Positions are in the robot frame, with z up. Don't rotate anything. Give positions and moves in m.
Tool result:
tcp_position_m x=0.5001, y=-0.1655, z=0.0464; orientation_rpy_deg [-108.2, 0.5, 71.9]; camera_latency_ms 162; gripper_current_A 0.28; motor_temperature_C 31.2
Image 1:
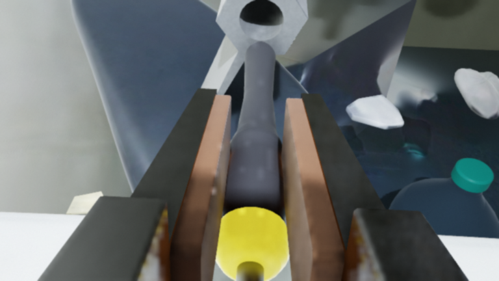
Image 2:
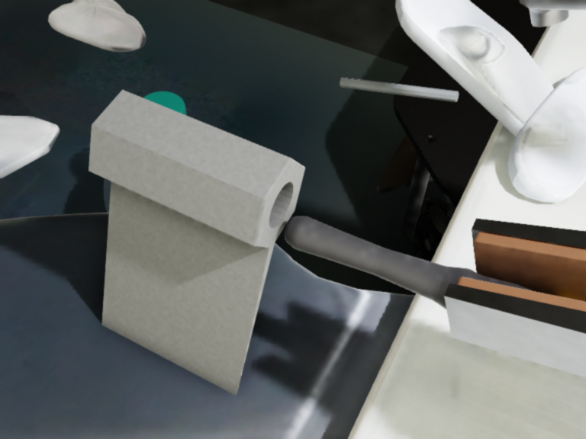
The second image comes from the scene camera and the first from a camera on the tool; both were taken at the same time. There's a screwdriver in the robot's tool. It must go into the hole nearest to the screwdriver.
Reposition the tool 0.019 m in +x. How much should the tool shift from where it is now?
x=0.0190, y=0.0000, z=0.0000
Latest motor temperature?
31.2 C
